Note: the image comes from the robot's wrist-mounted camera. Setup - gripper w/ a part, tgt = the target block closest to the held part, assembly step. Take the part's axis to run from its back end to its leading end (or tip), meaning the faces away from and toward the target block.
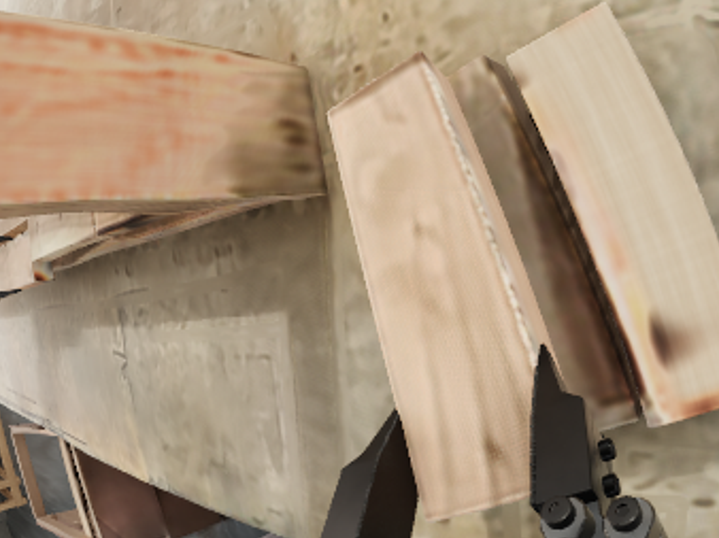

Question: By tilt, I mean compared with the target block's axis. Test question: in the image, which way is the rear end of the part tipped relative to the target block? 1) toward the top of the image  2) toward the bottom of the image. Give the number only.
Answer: 1
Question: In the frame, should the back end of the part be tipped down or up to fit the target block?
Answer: down
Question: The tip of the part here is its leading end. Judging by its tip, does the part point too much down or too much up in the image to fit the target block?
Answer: down
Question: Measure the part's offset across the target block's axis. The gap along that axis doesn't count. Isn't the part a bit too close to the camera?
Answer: No
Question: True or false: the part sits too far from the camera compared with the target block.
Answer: True
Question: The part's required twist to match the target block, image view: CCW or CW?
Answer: CW
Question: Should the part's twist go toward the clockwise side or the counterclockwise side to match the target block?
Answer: clockwise
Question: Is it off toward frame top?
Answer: No
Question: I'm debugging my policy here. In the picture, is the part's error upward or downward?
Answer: Downward
